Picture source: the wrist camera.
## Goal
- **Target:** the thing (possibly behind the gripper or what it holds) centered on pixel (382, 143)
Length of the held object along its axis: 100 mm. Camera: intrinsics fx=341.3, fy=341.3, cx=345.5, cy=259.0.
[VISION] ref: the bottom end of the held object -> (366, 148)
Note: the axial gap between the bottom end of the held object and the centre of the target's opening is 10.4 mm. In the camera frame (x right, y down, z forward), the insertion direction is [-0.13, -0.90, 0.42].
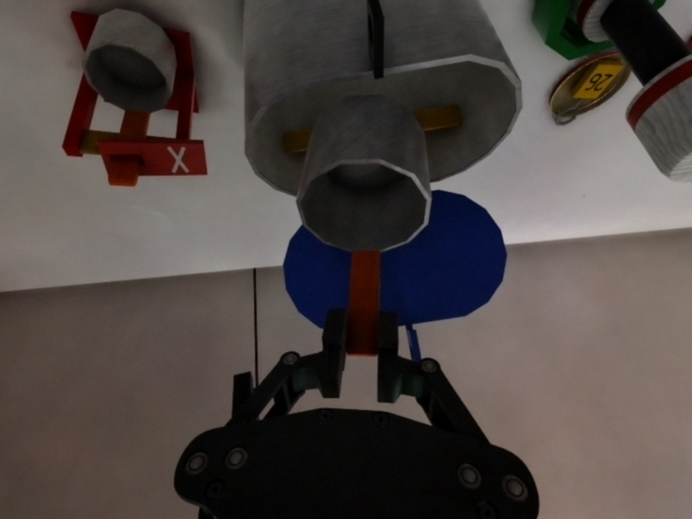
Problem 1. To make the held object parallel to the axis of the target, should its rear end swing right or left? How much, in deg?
9° right

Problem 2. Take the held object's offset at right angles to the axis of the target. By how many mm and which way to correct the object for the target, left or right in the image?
8.7 mm right

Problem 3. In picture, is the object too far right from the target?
No

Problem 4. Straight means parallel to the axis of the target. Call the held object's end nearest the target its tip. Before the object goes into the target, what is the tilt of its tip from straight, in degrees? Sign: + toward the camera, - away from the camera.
-13°

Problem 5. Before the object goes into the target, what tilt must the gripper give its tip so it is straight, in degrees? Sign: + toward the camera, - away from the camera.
+13°

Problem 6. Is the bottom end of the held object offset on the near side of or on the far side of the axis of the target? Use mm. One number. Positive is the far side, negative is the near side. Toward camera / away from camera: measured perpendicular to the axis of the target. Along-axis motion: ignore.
-10.3

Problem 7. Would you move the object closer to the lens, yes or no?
No
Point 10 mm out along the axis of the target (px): (385, 156)
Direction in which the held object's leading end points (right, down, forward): [0.07, -0.81, 0.58]
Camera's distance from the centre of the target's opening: 20.2 cm
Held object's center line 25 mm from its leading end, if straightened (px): (374, 187)
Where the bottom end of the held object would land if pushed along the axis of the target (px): (363, 134)
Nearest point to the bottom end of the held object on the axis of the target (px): (385, 157)
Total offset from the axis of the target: 13.5 mm
